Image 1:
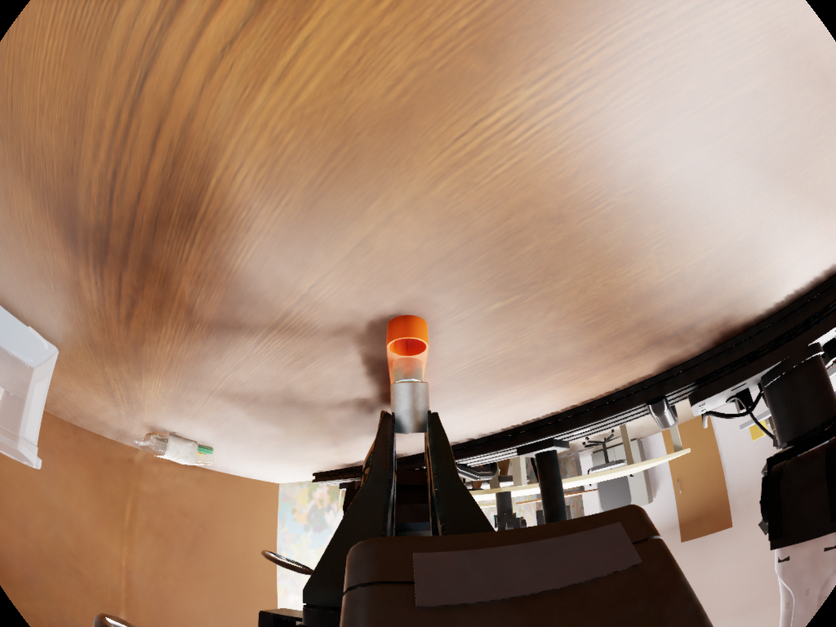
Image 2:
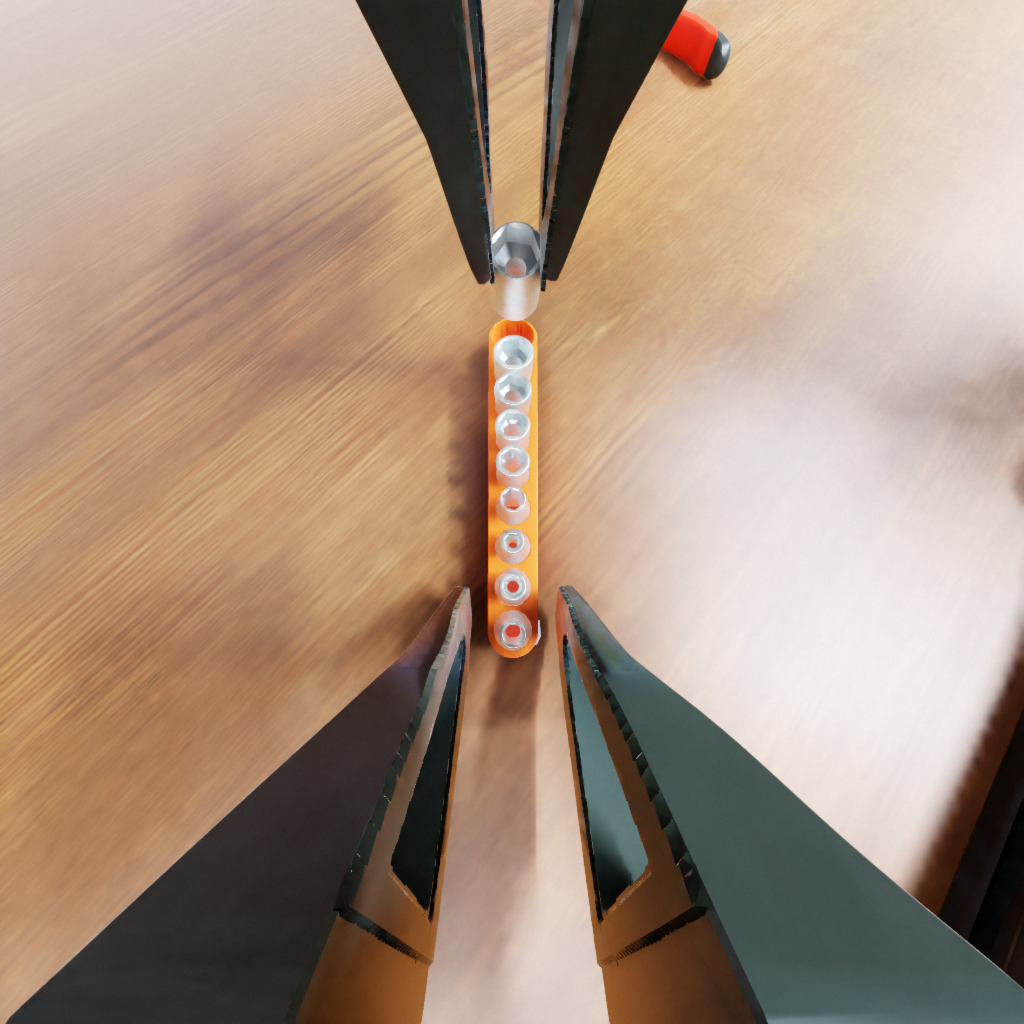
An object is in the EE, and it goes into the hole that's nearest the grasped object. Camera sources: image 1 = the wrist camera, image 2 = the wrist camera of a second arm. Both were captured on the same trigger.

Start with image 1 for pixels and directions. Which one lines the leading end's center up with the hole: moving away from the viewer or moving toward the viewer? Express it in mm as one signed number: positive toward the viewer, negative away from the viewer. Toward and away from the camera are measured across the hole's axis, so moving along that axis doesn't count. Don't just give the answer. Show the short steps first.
Image 1: leading end at (409, 383), hole at (407, 347)
Image 2: leading end at (514, 297), hole at (512, 335)
Let g be the gap along the axis, d the offset away from image 1's camera, and s the offset to the right in image 1
s ≈ 0.5 mm
In image 1 it looks 14.8 mm out along the axis: 0.88 g + 0.48 d = 14.8
In image 2 it looks 11.2 mm out along the axis: 0.68 g - 0.73 d + 0.02 s = 11.2
Solving: g = 16.7 mm, d = 0.2 mm
So: +0.2
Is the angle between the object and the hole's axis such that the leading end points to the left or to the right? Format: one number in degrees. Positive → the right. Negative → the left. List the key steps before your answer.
Leading end at (409, 383)
20 mm back along its center line: (411, 431)
If it were straight, that would be at (410, 429)
The difference has a component of 0.5 px to the right
At about 2.51 px/mm, that's 0.5 / 2.51 = 0.2 mm
Its tail end leans asin(0.2 / 20) = 1° that way, so its leading end points to the left
So: -1
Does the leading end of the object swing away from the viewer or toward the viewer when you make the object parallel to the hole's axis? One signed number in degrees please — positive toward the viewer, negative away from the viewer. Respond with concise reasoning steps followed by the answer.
If it were straight, the object would be seen about 67° from end-on
It's seen about 84° from end-on
Its tail end leans 84 - 67 = 17° away from the viewer, so its leading end points toward the viewer
So: -17
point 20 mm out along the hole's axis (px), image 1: (408, 390)
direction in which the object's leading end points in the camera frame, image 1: [-0.04, -0.95, 0.30]
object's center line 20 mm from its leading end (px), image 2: (516, 251)
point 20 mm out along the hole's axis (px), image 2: (513, 287)
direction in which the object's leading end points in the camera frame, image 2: [-0.02, -0.05, 1.00]
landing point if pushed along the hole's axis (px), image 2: (514, 336)
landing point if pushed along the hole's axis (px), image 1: (408, 347)
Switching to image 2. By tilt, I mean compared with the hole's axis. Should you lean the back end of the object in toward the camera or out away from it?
away
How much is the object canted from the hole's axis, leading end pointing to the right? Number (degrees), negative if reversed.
-1
